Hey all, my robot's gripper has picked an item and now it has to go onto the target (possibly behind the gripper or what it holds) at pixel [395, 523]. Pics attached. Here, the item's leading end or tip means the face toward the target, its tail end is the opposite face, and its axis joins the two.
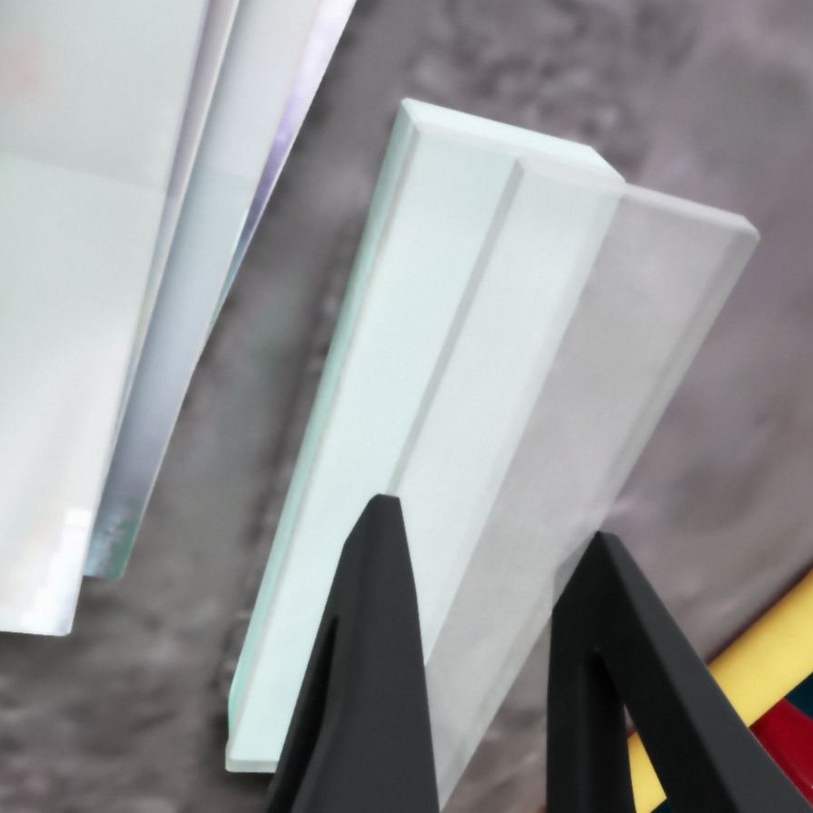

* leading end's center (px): (463, 555)
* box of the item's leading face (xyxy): [267, 151, 746, 801]
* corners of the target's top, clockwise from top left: (420, 127), (630, 180), (378, 776), (222, 773)
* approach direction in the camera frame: [-0.19, -0.50, 0.84]
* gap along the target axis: 1.05 cm
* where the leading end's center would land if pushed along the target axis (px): (447, 507)
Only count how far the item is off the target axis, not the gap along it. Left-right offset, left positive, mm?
-8.3 mm
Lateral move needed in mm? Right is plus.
-8.3 mm
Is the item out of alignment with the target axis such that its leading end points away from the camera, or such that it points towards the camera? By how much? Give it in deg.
towards, 1°
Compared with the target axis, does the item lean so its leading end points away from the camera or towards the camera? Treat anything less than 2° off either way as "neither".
neither
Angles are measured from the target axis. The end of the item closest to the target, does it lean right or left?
It leans right.
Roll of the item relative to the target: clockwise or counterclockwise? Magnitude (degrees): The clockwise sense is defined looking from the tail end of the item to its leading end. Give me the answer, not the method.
clockwise, 1°
